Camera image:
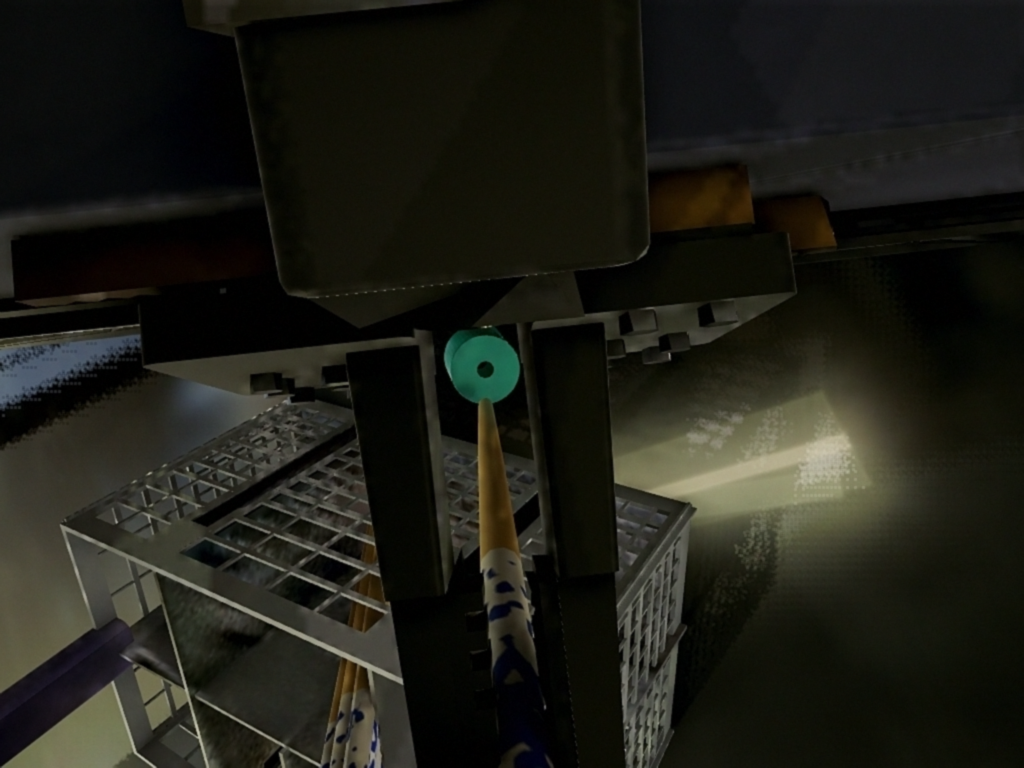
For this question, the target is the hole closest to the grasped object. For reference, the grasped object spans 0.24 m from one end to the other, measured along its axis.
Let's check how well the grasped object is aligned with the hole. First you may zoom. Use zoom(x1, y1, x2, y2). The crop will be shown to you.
zoom(440, 350, 540, 450)
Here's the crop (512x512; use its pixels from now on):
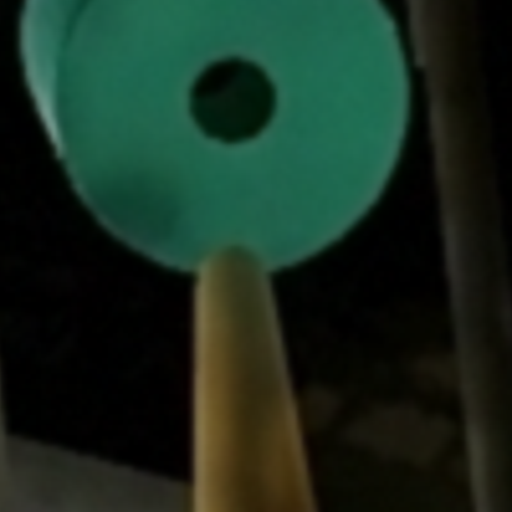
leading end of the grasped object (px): x=232, y=277
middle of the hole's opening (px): x=232, y=100
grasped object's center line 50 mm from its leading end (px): x=248, y=451
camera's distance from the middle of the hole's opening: 30.9 cm
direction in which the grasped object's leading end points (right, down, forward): [-0.05, -0.17, 0.98]
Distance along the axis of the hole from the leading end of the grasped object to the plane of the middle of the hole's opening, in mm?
Hard to tell from nearly end-on: roughly 1 to 33 mm. A look from the side would settle it.
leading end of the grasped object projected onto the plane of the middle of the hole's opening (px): x=209, y=239
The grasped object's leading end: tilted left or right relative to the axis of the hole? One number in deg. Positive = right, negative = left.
5
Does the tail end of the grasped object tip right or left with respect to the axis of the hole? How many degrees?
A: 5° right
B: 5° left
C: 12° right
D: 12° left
B
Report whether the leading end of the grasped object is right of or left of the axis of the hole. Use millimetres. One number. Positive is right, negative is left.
-1.7
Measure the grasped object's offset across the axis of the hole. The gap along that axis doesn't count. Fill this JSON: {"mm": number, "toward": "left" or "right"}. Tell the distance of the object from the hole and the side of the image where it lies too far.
{"mm": 1.7, "toward": "left"}
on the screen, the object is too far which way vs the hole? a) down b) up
a
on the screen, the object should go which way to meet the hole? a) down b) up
b
